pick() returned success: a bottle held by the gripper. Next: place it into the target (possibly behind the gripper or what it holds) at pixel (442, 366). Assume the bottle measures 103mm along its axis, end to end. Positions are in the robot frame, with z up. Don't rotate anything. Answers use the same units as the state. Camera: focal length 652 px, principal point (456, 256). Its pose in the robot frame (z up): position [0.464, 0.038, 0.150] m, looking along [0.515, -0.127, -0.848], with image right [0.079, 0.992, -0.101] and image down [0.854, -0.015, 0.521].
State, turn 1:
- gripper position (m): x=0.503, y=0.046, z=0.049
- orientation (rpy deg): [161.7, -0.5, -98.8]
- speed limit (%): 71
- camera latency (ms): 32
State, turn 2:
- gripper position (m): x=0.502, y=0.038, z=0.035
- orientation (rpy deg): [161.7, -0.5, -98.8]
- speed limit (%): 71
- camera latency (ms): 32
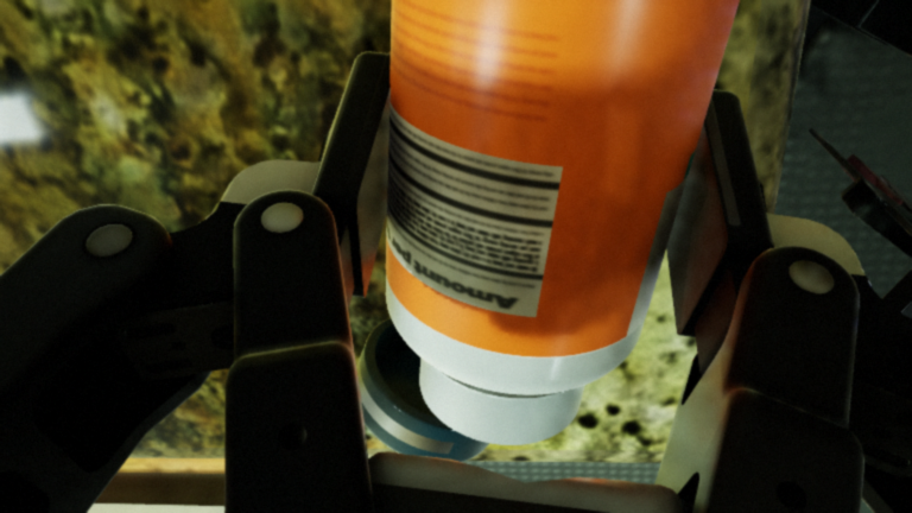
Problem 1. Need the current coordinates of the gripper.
x=0.502, y=0.038, z=0.035

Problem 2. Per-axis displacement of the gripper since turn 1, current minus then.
x=-0.001, y=-0.008, z=-0.014

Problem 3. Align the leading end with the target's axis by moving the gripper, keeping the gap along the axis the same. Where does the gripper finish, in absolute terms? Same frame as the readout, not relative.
x=0.498, y=0.030, z=0.016

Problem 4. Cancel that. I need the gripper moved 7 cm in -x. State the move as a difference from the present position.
x=-0.070, y=0.000, z=0.000
